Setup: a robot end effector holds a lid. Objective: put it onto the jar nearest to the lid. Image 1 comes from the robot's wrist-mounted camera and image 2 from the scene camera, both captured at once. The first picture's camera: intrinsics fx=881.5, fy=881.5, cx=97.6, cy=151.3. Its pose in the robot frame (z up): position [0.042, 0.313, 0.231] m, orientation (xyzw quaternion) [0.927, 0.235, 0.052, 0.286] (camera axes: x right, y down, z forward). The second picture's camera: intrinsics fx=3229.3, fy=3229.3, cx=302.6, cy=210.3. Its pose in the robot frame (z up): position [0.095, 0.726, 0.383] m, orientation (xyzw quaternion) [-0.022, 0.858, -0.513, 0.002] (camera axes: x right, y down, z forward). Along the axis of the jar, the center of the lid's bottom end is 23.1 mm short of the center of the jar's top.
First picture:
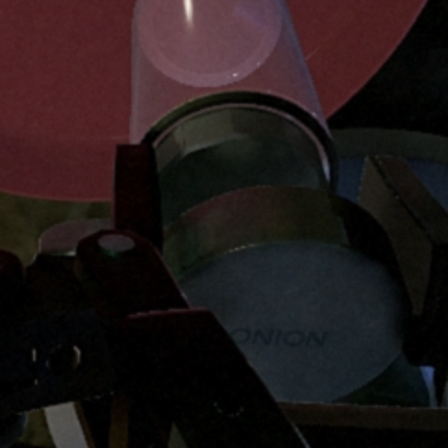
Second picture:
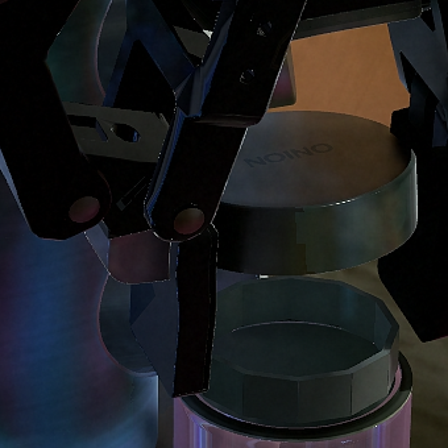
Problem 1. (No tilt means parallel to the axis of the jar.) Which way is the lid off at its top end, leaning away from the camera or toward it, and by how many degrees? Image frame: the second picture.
Away from the camera, 4.0°
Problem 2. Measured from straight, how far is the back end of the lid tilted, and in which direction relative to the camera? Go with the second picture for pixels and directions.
4.0°, away from the camera
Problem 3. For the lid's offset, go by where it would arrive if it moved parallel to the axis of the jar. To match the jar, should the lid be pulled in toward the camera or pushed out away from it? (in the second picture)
Pushed out
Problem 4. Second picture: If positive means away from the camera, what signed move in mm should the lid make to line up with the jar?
+4.3 mm
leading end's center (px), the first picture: (266, 278)
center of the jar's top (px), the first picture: (237, 212)
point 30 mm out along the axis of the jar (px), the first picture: (254, 320)
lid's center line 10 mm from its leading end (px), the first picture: (274, 322)
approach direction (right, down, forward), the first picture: [0.04, -0.56, 0.83]
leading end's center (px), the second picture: (293, 223)
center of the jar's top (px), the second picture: (294, 326)
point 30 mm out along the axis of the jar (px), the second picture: (297, 177)
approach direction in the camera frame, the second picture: [-0.02, 0.88, 0.47]
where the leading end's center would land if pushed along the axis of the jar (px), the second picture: (290, 338)
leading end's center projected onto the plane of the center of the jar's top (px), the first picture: (251, 198)
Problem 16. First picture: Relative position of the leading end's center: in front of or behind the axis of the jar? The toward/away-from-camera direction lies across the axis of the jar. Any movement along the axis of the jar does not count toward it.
in front
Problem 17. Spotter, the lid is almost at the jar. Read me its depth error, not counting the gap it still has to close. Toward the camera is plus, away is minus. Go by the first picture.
+2.9 mm
